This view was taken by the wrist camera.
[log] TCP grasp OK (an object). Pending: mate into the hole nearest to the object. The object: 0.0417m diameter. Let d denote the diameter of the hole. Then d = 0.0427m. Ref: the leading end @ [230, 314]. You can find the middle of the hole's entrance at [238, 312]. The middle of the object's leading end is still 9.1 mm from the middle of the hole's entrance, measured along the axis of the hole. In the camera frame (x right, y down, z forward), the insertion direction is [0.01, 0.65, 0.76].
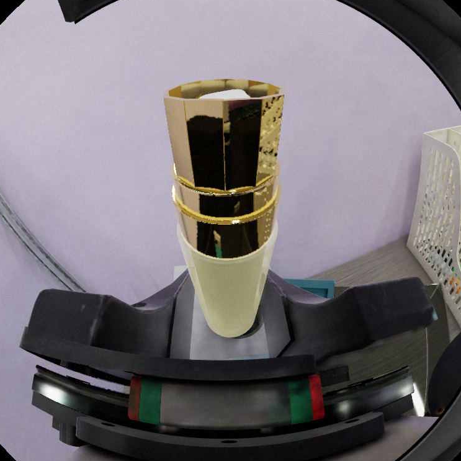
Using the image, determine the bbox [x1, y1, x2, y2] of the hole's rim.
[214, 291, 262, 335]

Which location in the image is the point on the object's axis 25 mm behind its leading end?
[229, 303]

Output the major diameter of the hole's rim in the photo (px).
48

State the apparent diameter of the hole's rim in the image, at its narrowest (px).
44

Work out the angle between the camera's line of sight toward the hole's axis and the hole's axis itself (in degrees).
20

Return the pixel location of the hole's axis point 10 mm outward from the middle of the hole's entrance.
[238, 308]

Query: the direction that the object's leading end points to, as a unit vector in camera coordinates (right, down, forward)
[0.00, 0.65, 0.76]

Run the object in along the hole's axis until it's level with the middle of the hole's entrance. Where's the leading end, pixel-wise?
[230, 317]

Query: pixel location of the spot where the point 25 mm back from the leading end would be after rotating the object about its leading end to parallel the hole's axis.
[229, 302]

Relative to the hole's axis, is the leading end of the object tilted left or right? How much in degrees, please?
1° left

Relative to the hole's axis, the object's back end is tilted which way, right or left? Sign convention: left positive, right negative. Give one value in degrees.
-1

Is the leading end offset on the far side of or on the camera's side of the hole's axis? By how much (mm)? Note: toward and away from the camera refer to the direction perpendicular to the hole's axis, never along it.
4.2 mm to the camera's side

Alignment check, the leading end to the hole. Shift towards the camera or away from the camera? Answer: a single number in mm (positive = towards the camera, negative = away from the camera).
-4.2

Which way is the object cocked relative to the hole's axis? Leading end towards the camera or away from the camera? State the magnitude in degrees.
1° away
